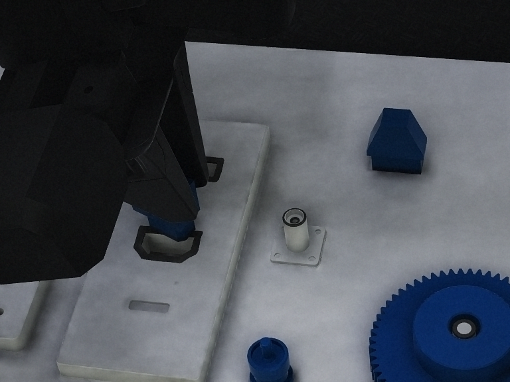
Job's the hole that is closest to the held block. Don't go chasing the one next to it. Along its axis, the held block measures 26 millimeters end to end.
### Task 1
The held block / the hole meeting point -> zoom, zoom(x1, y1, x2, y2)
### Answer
zoom(110, 140, 230, 260)
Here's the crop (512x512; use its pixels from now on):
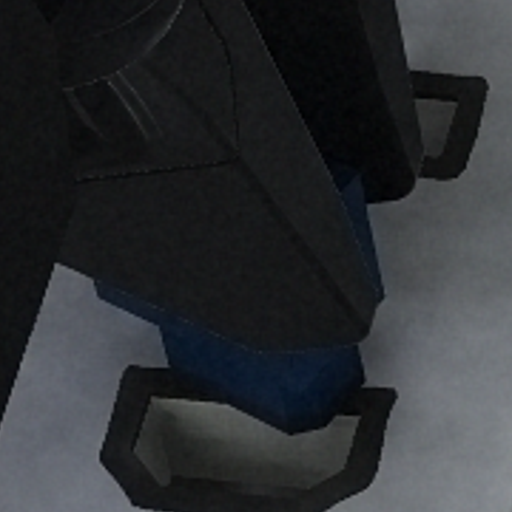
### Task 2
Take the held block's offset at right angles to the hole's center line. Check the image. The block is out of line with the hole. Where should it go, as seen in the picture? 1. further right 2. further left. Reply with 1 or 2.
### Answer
2
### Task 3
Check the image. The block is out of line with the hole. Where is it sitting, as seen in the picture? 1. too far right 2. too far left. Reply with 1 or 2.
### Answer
1
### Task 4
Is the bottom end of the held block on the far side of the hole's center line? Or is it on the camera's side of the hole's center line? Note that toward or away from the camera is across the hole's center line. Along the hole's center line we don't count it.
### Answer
far side
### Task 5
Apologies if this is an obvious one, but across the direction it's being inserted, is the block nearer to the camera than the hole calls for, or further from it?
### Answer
further
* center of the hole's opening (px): [240, 445]
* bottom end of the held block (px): [259, 374]
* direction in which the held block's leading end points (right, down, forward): [0.11, 0.65, 0.75]
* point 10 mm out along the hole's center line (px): [222, 368]
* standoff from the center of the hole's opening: 0.8 mm
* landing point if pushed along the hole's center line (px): [260, 380]
